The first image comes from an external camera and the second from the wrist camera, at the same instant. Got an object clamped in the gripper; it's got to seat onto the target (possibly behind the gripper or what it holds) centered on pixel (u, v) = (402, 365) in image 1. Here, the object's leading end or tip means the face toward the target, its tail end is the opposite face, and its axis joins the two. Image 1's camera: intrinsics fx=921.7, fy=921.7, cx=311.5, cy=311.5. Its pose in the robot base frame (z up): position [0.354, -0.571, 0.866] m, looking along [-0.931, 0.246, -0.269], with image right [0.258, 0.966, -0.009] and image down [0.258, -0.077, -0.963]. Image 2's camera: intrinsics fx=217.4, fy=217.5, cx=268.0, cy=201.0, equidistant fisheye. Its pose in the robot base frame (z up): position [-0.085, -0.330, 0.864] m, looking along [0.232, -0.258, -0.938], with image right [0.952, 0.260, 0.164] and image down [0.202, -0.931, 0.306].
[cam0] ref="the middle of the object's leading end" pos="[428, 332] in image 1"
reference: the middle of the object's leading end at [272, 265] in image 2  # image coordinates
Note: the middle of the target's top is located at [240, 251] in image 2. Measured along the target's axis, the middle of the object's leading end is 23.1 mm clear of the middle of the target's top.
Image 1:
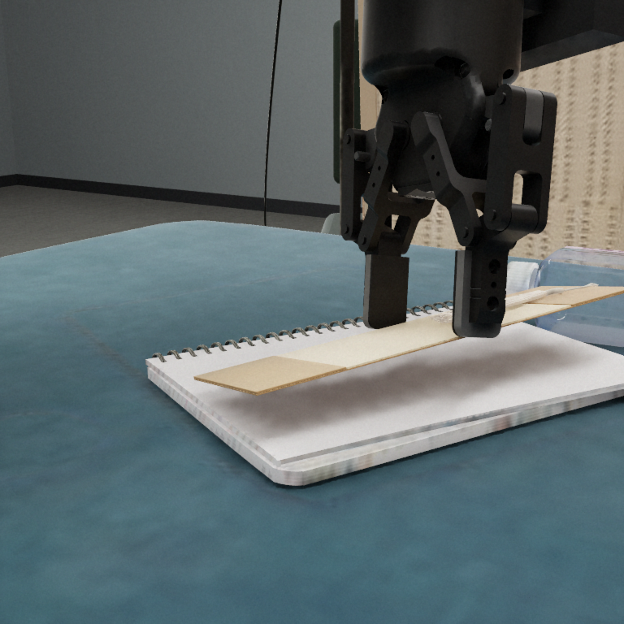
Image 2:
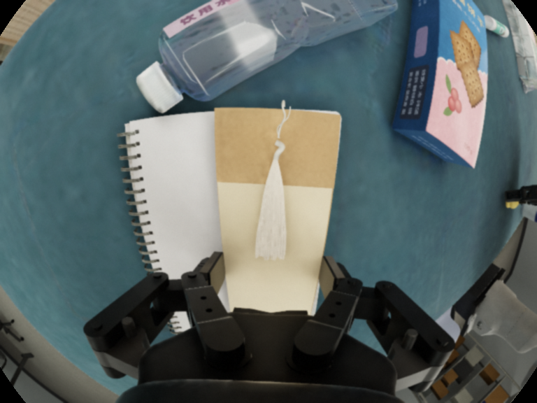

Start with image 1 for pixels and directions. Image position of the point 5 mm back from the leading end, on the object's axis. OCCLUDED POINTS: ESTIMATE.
[427, 321]
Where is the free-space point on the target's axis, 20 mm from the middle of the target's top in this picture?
[402, 327]
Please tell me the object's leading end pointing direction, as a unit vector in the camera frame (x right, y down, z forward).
[0.17, 0.98, 0.12]
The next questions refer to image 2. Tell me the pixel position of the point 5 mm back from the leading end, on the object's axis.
[272, 270]
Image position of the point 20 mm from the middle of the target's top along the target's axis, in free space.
[241, 265]
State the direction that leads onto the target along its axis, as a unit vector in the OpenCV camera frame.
[-0.16, -0.31, 0.94]
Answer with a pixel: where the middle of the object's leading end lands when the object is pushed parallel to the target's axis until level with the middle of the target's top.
[267, 249]
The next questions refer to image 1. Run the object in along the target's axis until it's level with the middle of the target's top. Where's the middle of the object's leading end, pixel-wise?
[427, 377]
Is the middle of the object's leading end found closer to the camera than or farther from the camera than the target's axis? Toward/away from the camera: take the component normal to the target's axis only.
closer
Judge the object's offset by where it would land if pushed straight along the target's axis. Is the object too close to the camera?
Yes.
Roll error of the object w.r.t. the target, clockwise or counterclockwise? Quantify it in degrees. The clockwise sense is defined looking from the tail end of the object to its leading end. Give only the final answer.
clockwise, 1°
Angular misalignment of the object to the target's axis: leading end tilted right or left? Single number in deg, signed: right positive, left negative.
10
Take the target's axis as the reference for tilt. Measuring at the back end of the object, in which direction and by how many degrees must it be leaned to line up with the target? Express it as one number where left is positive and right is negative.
-10°
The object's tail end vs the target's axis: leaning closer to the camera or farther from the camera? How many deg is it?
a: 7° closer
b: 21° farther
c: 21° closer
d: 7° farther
d
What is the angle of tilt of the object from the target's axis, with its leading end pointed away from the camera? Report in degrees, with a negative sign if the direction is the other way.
-7
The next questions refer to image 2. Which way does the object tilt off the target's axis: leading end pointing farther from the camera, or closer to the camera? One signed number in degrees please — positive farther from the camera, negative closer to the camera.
-2
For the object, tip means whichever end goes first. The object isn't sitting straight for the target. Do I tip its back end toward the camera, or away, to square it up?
Toward
